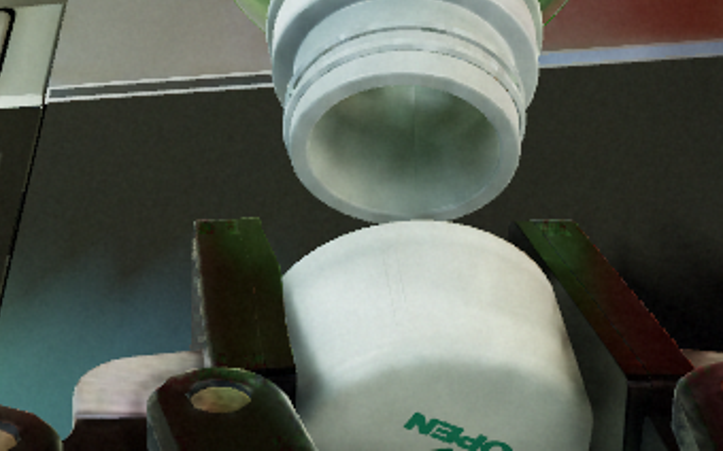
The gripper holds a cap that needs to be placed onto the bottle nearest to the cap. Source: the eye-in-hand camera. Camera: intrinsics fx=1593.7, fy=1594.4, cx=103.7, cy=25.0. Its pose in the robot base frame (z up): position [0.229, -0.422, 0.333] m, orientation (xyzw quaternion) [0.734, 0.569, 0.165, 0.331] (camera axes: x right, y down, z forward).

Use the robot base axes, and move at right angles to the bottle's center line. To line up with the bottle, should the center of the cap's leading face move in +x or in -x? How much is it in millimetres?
+x, 2 mm
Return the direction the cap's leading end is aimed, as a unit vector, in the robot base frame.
[0.10, -0.17, -0.98]
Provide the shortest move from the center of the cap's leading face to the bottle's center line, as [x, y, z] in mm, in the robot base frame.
[2.0, -0.4, 0.0]
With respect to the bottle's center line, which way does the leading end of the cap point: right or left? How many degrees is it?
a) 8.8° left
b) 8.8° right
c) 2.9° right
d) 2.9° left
a
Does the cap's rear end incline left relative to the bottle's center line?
No
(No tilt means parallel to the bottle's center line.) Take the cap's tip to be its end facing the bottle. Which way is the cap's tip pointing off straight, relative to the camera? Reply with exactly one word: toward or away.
away
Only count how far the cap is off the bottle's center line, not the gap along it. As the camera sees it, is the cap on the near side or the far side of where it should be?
the near side
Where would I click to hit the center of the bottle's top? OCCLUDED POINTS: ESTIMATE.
(403, 154)
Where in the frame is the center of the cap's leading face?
(403, 327)
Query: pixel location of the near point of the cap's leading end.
(400, 214)
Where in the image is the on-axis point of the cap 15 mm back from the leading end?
(429, 446)
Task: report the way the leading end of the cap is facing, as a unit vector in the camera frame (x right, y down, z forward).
[0.00, -0.57, 0.82]
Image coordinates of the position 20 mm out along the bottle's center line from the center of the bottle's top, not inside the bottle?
(403, 297)
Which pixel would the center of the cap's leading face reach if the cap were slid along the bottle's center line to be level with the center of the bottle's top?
(403, 141)
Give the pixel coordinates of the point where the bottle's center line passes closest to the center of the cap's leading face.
(403, 340)
